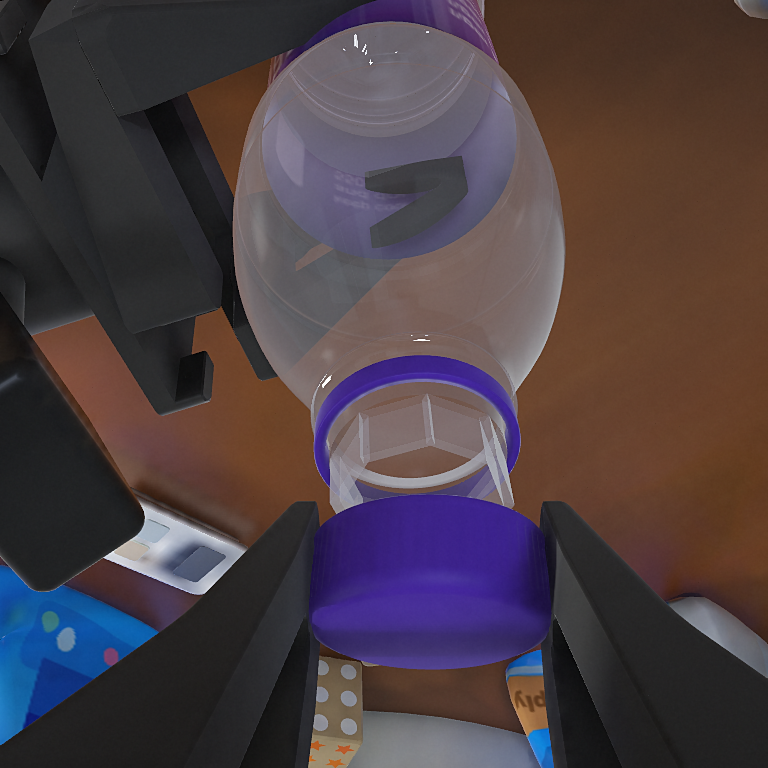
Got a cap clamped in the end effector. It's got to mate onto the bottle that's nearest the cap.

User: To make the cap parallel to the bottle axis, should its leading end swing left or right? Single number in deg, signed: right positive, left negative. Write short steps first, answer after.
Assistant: Leading end at (428, 547)
10 mm back along its center line: (429, 623)
If it were straight, that would be at (434, 614)
The difference has a component of 6.3 px left
At about 8.31 px/mm, that's 6.3 / 8.31 = 0.8 mm
Its tail end leans asin(0.8 / 10) = 5° that way, so its leading end points right
Answer: -5
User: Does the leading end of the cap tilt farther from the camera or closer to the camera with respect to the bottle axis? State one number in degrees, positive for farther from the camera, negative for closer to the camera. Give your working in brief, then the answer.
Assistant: Leading end at (428, 547)
10 mm back along its center line: (429, 623)
If it were straight, that would be at (434, 614)
The difference has a component of 11.1 px farther from the camera
At about 4.78 px/mm, that's 11.1 / 4.78 = 2.3 mm
Its tail end leans asin(2.3 / 10) = 13° that way, so its leading end points closer to the camera
Answer: -13
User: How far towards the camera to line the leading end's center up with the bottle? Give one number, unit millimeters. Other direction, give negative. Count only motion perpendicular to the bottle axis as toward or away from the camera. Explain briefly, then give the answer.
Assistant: Leading end at (428, 547), bottle at (422, 504)
Gap along the axis ≈ 6.3 mm
Pushed straight on, it lands at (425, 509)
Its miss has a component of 5.5 px farther from the camera
Scale that way ≈ 4.96 px/mm
Offset = 5.5 / 4.96 = 1.1 mm
Answer: 1.1
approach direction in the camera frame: [-0.03, -0.66, 0.75]
